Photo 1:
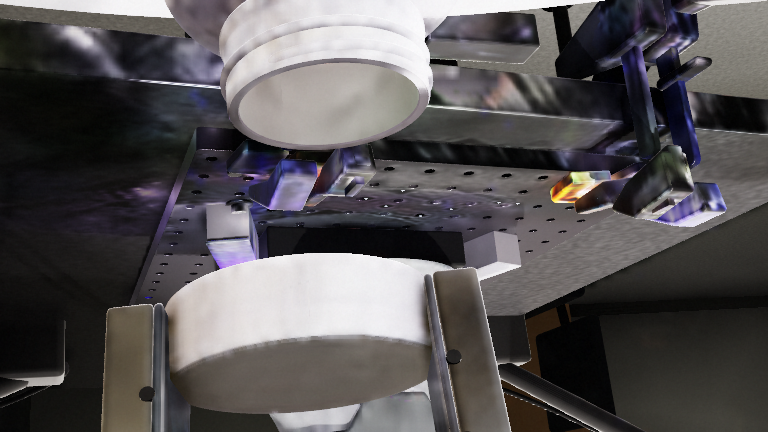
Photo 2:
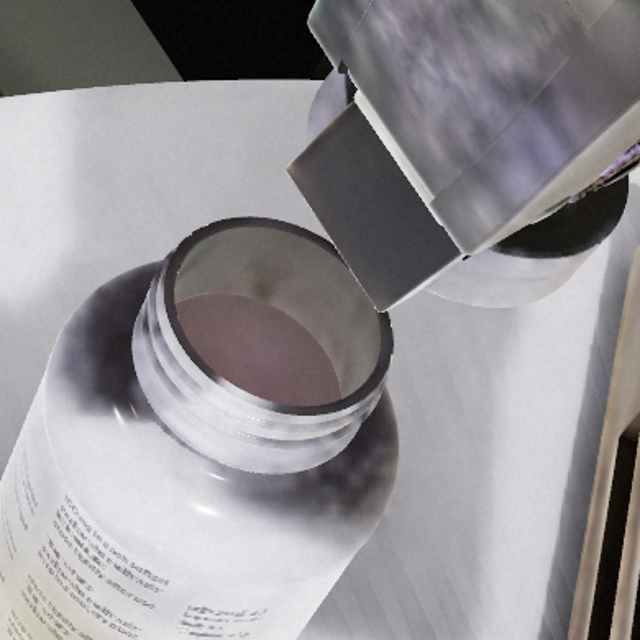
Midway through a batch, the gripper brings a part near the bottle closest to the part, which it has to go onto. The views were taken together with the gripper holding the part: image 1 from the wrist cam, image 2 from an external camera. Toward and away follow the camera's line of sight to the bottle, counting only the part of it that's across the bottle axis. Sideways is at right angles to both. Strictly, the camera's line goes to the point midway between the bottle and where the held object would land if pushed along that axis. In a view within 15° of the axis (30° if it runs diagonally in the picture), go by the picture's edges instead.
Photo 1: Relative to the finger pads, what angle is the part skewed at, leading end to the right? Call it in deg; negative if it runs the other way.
0

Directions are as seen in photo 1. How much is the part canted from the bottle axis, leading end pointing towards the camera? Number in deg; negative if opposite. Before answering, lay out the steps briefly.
Leading end at (301, 306)
10 mm back along its center line: (306, 371)
If it were straight, that would be at (307, 373)
The difference has a component of 1.3 px nearer to the camera
At about 1.17 px/mm, that's 1.3 / 1.17 = 1.1 mm
Its back end leans asin(1.1 / 10) = 6° that way, so its leading end points further from the camera
Answer: -6

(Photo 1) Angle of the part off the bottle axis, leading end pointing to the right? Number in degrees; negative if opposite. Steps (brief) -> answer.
Leading end at (301, 306)
10 mm back along its center line: (306, 371)
If it were straight, that would be at (307, 373)
The difference has a component of 0.2 px to the left
At about 6.91 px/mm, that's 0.2 / 6.91 = 0.0 mm
Its back end leans asin(0.0 / 10) = 0° that way
Answer: 0

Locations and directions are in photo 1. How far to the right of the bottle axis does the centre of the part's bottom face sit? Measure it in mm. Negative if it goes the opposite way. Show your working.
Leading end at (301, 306), bottle at (329, 108)
Gap along the axis ≈ 36.4 mm
Pushed straight on, it lands at (283, 90)
Its miss has a component of 44.7 px to the left
Scale that way ≈ 5.96 px/mm
Offset = 44.7 / 5.96 = 7.5 mm
Answer: -7.5

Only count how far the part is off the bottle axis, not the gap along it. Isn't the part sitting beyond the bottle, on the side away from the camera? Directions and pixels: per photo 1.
No

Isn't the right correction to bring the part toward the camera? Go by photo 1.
No
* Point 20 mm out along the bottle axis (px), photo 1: (341, 217)
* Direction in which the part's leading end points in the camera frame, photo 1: [-0.12, -0.89, 0.43]
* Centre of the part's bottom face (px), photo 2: (448, 173)
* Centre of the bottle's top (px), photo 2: (279, 311)
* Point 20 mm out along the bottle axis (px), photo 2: (325, 225)
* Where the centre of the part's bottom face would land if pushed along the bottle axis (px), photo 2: (352, 333)

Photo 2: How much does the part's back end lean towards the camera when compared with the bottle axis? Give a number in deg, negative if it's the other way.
3

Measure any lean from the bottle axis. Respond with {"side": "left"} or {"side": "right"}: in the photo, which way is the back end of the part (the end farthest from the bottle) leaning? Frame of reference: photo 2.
{"side": "right"}

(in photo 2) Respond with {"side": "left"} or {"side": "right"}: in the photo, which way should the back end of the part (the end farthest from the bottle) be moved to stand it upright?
{"side": "left"}
